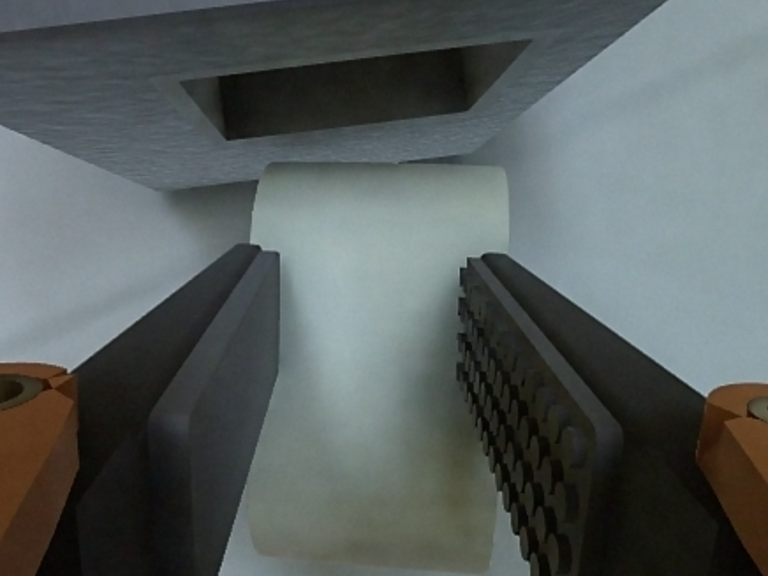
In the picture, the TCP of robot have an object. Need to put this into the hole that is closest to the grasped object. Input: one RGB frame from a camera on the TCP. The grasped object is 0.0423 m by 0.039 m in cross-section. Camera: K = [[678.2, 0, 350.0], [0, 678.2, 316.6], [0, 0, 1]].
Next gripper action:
Swing the object's tail end 9° to the right, pivoting on its leading end. Twist it 8° clockwise, as seen from its tail end. Shift the object 4.4 mm to the left and 25.0 mm nearer to the camera. Then slide it straight in.

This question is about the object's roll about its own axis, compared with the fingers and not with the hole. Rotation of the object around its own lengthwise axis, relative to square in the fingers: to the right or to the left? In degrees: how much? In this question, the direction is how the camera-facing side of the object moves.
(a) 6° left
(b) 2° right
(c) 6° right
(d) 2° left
a

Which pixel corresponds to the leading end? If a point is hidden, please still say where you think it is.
[386, 164]

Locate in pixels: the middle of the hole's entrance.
[351, 99]

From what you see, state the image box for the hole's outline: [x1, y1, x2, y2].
[176, 37, 536, 141]

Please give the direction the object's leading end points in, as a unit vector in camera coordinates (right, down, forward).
[0.03, -1.00, -0.09]

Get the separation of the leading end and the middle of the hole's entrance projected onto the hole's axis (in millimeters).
6.8 mm

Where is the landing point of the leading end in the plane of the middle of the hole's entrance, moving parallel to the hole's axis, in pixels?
[381, 127]
